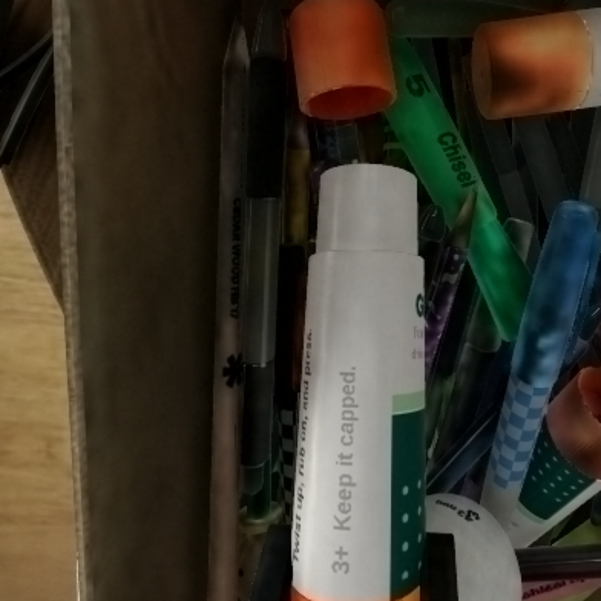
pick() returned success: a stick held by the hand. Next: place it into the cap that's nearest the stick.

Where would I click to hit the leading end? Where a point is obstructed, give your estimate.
(369, 181)

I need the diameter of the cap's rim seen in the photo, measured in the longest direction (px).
88

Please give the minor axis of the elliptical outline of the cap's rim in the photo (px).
30

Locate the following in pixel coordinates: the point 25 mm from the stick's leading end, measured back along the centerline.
(366, 284)

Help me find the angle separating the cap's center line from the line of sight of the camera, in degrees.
70

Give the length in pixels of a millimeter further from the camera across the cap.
1.3

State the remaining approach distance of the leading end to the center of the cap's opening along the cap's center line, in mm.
23.5 mm

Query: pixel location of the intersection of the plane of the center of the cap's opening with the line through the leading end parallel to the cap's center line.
(354, 89)

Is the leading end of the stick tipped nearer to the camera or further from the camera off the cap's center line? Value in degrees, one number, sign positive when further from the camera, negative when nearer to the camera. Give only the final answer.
9

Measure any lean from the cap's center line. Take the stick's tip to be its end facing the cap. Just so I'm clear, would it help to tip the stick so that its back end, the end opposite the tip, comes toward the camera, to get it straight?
No

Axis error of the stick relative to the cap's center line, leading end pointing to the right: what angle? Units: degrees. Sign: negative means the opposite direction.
10

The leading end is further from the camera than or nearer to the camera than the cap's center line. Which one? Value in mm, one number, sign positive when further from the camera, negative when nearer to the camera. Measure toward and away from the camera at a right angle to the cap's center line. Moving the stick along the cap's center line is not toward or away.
-10.0

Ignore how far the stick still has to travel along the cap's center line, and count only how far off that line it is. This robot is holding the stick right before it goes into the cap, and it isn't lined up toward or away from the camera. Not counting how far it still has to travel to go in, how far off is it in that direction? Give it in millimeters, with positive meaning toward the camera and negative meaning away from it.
+10.0 mm
